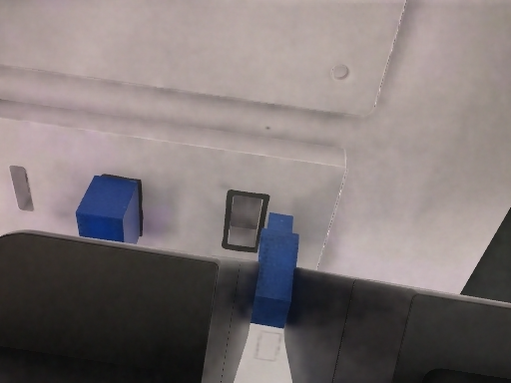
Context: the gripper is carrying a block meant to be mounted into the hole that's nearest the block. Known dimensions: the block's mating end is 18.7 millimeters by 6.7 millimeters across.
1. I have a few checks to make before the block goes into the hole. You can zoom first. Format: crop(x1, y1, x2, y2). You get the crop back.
crop(160, 160, 360, 360)
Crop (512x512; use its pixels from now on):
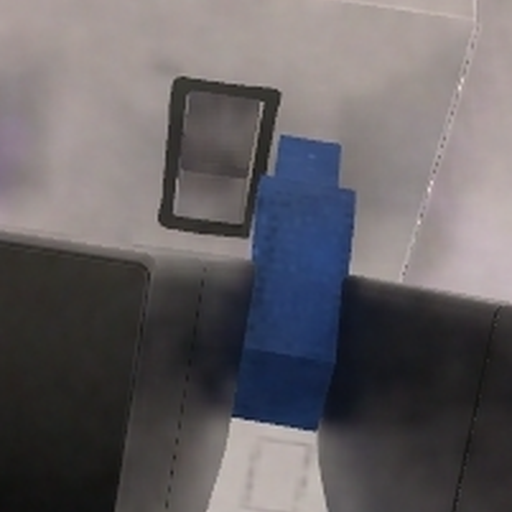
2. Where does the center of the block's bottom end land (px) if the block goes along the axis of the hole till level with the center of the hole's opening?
(300, 157)
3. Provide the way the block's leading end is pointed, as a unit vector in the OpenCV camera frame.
[0.08, -0.58, 0.81]
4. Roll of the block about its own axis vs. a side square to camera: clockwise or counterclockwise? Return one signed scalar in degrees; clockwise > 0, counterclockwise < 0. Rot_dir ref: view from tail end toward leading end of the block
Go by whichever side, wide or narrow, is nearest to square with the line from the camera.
6
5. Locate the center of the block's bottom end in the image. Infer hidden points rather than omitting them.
(296, 206)
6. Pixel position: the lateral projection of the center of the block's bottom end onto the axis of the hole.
(209, 210)
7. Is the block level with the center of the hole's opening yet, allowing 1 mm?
No
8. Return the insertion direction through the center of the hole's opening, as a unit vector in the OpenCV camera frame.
[0.08, -0.64, 0.76]
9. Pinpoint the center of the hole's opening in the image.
(216, 162)
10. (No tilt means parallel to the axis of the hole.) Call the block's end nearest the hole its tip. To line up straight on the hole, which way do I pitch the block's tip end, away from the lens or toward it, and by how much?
Toward the lens, 5°
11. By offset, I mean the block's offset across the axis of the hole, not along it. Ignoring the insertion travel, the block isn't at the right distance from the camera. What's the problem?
It's too close to the camera.
